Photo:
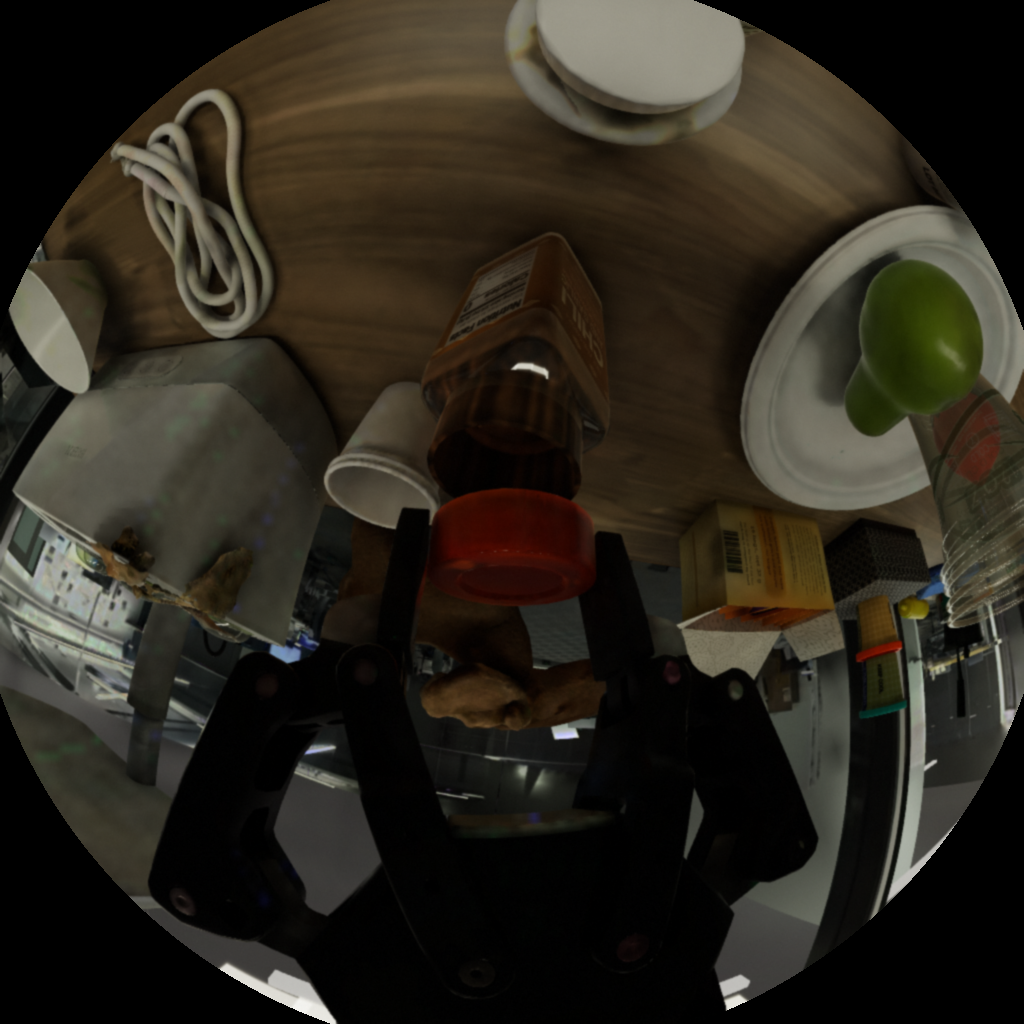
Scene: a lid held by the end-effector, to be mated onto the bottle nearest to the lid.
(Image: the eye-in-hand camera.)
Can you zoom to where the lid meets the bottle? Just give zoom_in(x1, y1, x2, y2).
zoom_in(390, 350, 700, 660)
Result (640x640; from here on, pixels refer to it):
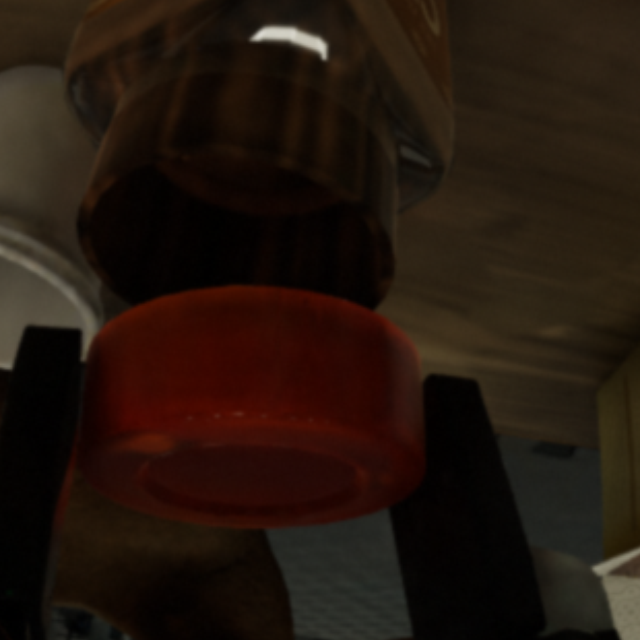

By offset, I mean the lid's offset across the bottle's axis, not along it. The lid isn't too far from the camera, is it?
Yes, it is.

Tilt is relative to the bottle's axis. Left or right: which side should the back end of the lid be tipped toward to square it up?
Left

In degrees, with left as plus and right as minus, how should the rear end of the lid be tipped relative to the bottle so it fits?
+6.8°

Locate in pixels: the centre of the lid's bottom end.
(253, 375)

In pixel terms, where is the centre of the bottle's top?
(233, 259)

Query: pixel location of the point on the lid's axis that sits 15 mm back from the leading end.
(251, 483)

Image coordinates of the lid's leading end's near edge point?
(273, 284)

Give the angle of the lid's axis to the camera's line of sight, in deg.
63.8°

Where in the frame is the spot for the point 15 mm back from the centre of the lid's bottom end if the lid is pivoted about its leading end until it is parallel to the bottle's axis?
(237, 481)

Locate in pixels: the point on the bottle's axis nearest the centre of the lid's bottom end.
(227, 293)

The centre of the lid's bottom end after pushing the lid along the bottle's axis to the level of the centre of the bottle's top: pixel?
(258, 345)
